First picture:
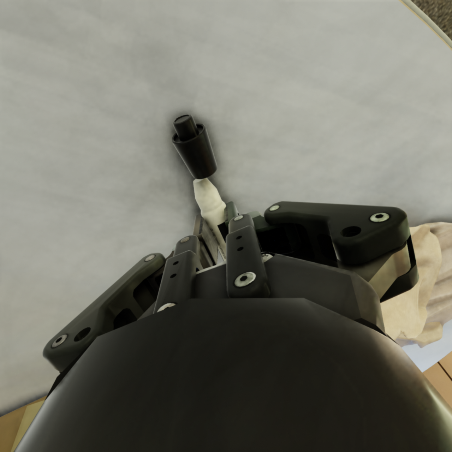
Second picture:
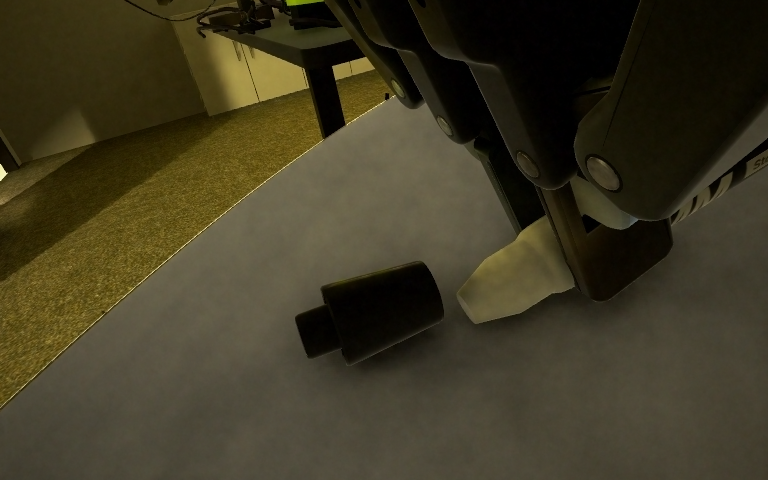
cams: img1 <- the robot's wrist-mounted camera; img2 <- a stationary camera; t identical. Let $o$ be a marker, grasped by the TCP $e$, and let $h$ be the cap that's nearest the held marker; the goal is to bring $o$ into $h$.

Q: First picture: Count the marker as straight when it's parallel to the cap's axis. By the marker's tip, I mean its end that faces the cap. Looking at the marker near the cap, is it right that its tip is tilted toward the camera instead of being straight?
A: No
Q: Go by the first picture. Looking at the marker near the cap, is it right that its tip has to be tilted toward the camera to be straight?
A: Yes
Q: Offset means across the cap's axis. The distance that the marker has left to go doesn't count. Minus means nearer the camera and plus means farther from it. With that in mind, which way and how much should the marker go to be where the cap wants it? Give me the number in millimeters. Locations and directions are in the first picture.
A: -4.7 mm
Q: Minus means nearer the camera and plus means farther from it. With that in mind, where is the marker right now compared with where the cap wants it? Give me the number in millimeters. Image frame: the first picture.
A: +4.7 mm
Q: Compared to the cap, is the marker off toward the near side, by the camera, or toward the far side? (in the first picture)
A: Toward the far side, 4.7 mm.
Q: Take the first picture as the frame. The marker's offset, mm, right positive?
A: -4.9 mm
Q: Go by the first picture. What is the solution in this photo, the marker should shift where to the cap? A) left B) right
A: B
